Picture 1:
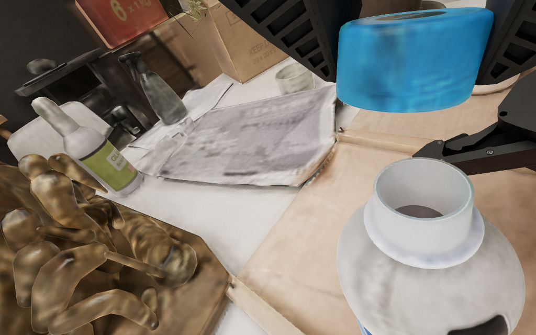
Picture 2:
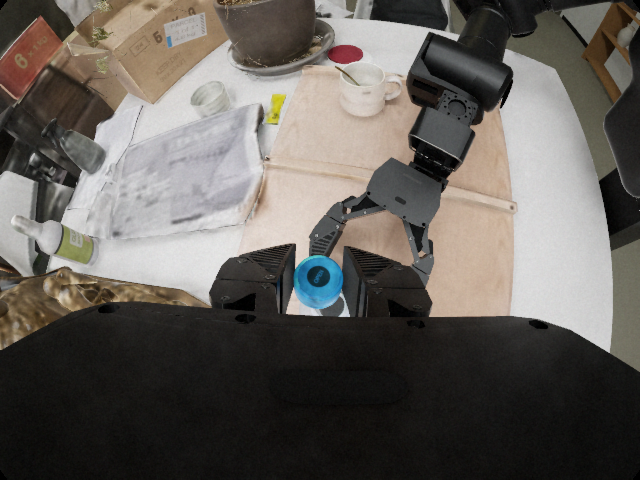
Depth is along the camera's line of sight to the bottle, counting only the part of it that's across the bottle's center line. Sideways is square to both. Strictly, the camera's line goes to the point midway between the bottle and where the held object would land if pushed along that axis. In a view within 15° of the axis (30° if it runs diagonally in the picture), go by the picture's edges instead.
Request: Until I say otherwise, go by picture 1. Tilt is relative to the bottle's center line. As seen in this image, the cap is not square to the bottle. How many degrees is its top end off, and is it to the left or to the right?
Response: 9 degrees, to the right
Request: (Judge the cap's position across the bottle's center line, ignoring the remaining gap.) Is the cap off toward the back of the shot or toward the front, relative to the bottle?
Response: Toward the back
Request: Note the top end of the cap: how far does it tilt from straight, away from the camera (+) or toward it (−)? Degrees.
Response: 13°
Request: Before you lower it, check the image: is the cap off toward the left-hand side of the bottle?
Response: Yes
